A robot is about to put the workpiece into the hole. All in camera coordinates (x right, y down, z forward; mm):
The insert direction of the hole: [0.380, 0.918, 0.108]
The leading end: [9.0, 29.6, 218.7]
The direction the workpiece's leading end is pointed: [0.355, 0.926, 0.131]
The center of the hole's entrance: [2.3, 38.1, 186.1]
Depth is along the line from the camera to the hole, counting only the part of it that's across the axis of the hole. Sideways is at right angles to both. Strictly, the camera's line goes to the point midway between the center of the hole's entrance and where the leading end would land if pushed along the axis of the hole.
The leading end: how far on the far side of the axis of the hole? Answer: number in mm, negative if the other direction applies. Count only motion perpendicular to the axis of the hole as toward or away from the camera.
33
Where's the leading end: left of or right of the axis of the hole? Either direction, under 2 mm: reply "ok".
right
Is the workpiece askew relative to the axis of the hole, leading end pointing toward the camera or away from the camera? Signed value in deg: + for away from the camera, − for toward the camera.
1
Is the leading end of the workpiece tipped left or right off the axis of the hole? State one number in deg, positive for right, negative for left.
-1
